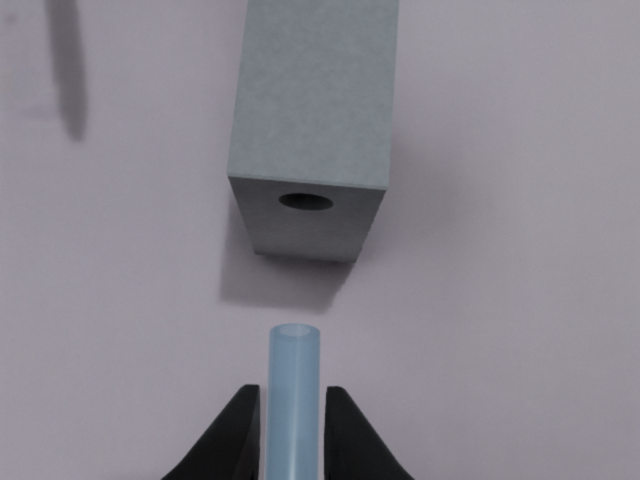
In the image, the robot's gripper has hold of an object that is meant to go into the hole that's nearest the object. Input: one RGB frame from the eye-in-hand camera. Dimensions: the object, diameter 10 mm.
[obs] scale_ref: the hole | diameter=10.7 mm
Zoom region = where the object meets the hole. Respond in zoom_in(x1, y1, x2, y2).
zoom_in(90, 100, 470, 480)
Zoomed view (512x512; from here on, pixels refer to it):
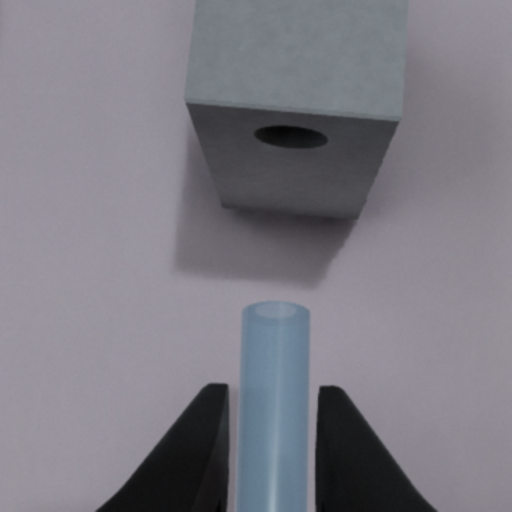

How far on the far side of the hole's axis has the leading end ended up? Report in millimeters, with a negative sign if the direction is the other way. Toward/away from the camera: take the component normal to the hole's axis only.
6.7

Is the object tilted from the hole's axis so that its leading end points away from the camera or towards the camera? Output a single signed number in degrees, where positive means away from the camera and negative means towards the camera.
16

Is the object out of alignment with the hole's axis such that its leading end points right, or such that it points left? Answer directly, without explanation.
left

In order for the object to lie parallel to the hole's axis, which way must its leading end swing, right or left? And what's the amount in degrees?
right, 4°

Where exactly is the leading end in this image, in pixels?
(275, 310)

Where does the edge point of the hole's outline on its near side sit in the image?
(292, 126)

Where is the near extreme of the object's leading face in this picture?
(276, 297)

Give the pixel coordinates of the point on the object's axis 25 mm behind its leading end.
(271, 494)

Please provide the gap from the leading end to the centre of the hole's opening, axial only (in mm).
23.9 mm

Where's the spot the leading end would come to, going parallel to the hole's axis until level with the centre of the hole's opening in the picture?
(290, 150)

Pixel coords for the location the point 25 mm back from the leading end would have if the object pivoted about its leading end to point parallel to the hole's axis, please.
(259, 494)
